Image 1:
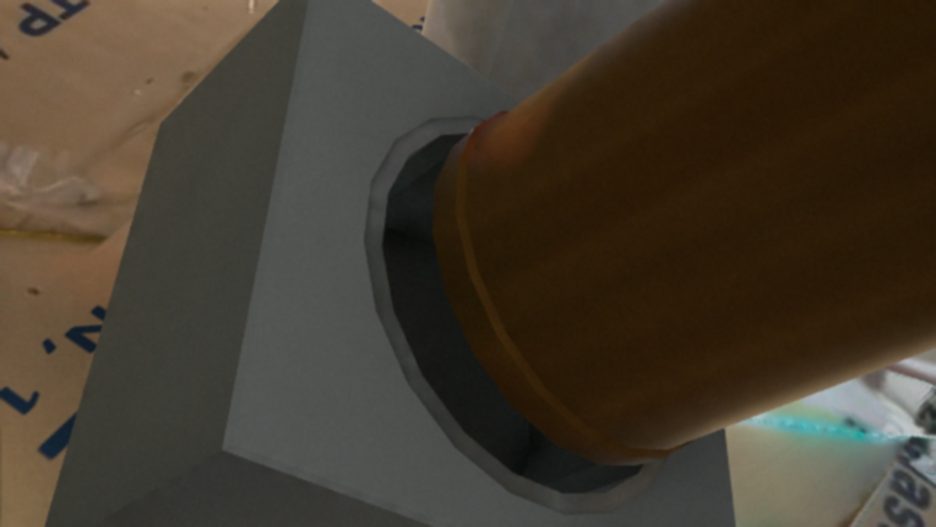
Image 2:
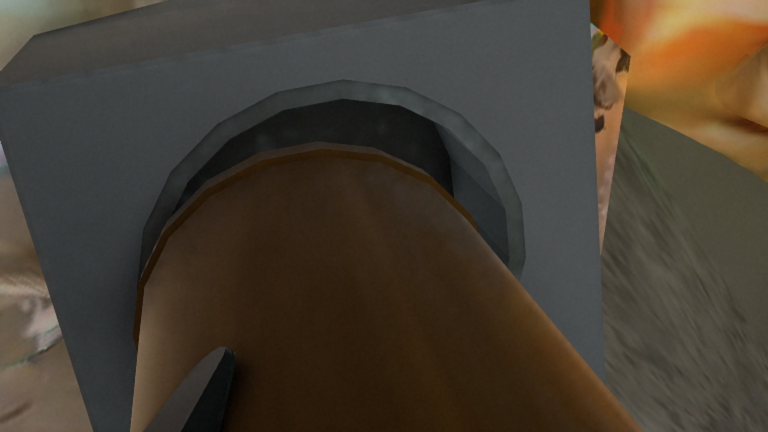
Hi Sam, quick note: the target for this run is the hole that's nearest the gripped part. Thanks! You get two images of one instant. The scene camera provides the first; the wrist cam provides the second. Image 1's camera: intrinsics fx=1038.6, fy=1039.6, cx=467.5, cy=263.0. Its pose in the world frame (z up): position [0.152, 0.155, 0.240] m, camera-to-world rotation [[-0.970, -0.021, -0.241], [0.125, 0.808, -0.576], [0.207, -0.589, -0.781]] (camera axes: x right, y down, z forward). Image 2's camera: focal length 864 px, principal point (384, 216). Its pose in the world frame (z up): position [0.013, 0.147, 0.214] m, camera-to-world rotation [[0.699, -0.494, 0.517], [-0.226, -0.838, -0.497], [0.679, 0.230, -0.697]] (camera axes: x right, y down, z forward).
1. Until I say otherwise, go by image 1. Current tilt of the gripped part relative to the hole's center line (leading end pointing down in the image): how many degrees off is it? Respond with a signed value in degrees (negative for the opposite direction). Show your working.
Leading end at (567, 290)
50 mm back along its center line: (795, 168)
If it were straight, that would be at (792, 167)
The difference has a component of 2.6 px down in the image
At about 6.22 px/mm, that's 2.6 / 6.22 = 0.4 mm
Its rear end leans asin(0.4 / 50) = 0° that way
Answer: 0
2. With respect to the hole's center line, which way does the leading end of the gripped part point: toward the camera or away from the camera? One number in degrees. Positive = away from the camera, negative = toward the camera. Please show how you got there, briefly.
If it were straight, the gripped part would be seen about 55° from end-on
It's seen about 56° from end-on
Its rear end leans 56 - 55 = 1° away from the camera, so its leading end points toward the camera
Answer: -1
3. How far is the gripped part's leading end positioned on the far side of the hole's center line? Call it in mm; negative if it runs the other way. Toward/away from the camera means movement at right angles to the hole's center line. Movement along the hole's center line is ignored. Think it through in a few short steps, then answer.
Image 1: leading end at (567, 290), hole at (539, 302)
Image 2: leading end at (316, 304), hole at (341, 273)
Let g be the gap along the axis, d the offset away from image 1's camera, and s the offset downward in image 1
s ≈ 0.5 mm
In image 1 it looks 5.9 mm out along the axis: 0.81 g + 0.59 d = 5.9
In image 2 it looks -7.2 mm across the axis (right is positive): -0.86 d - 0.5 s = -7.2
Solving: g = 1.4 mm, d = 8.1 mm
Answer: 8.1
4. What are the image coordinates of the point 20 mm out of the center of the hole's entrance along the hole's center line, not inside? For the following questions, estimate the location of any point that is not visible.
(620, 258)
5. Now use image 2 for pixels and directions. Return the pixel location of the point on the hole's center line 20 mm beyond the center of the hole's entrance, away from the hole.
(360, 317)
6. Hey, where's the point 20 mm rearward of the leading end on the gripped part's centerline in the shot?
(331, 353)
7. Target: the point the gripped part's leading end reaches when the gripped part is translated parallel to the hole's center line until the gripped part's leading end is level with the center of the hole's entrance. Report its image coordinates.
(315, 301)
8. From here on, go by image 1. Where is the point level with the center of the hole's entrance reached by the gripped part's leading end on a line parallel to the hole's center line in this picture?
(562, 293)
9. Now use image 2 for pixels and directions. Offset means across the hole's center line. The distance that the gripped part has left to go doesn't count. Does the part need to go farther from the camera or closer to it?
Closer to the camera, by 3.9 mm.
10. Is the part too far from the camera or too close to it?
Too far from the camera, by 3.9 mm.
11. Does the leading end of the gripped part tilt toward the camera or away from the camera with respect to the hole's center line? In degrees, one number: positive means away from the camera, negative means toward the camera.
0
